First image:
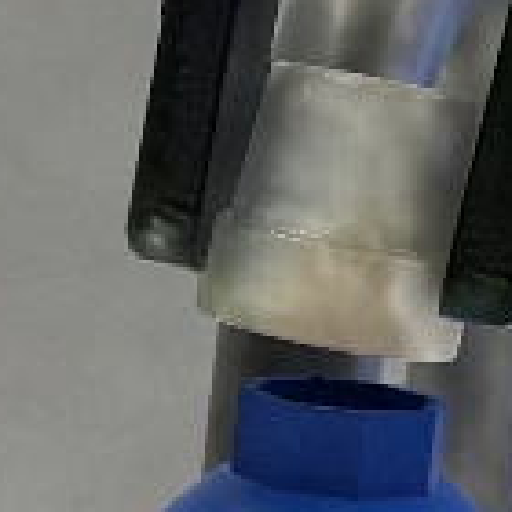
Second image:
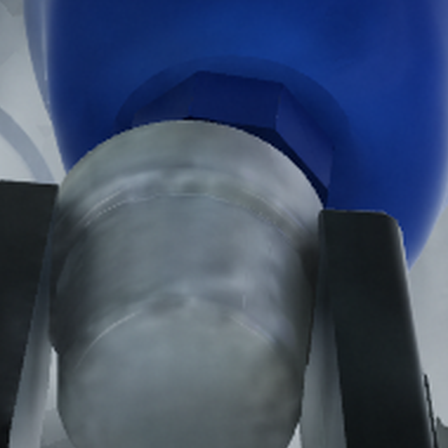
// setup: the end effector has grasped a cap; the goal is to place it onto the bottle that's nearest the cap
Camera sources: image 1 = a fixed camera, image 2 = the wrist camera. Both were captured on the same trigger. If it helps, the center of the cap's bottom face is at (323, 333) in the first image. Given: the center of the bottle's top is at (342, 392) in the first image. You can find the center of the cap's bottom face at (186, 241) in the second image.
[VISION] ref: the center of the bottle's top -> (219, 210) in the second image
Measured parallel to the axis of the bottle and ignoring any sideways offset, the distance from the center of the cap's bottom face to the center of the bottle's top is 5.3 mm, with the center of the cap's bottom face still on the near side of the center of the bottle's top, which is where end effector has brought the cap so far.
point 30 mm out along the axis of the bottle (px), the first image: (374, 65)
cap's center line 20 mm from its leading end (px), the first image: (369, 118)
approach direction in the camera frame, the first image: [-0.08, 0.97, 0.24]
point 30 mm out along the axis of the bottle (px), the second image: (174, 420)
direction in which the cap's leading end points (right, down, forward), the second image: [0.03, -0.41, 0.91]
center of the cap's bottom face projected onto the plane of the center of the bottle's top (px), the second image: (194, 208)
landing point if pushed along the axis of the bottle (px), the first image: (318, 390)
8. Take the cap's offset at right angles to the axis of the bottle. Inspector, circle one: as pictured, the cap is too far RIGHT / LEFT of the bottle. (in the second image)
Left
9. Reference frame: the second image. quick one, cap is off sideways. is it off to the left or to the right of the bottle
to the left
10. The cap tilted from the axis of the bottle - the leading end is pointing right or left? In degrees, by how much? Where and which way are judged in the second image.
left, 6.2°
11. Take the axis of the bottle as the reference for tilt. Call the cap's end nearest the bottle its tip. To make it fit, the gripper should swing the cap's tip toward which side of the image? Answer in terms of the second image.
Right
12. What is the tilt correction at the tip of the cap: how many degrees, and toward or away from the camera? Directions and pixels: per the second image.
1.8° toward the camera
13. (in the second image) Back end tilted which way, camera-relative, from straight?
Toward the camera.
